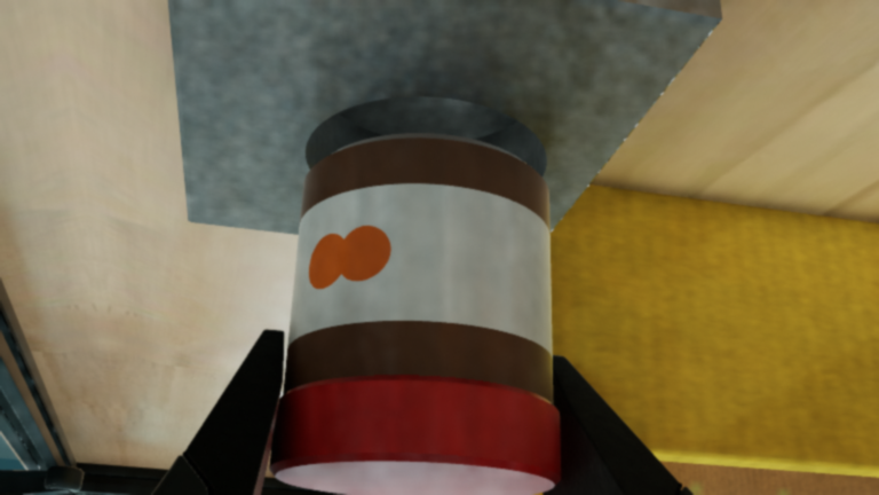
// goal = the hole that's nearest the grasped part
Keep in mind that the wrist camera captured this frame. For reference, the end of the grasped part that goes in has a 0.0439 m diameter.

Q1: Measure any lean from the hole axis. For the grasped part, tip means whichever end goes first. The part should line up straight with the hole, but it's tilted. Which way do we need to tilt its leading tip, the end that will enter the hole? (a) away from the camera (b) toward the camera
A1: a
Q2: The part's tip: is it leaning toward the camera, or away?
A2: toward
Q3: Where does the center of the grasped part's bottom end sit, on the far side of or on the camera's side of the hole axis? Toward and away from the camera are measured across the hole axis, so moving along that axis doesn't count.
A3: Camera's side
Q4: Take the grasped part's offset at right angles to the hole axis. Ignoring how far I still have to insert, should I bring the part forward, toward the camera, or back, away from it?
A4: I should bring it back.
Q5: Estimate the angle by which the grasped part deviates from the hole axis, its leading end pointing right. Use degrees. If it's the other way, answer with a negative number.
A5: 0
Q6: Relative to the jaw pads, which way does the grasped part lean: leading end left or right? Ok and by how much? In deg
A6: 0°
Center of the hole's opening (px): (426, 164)
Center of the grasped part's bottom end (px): (426, 188)
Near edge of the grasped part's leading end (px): (429, 128)
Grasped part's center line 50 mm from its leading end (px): (415, 470)
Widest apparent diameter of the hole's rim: 242 px
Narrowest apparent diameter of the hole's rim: 119 px
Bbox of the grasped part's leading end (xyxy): [307, 128, 546, 234]
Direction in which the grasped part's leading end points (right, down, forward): [0.03, -0.93, 0.38]
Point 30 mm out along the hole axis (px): (419, 316)
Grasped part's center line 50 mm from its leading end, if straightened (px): (415, 468)
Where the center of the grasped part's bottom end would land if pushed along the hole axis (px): (427, 156)
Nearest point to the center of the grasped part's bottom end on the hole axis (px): (424, 195)
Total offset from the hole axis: 2.9 mm
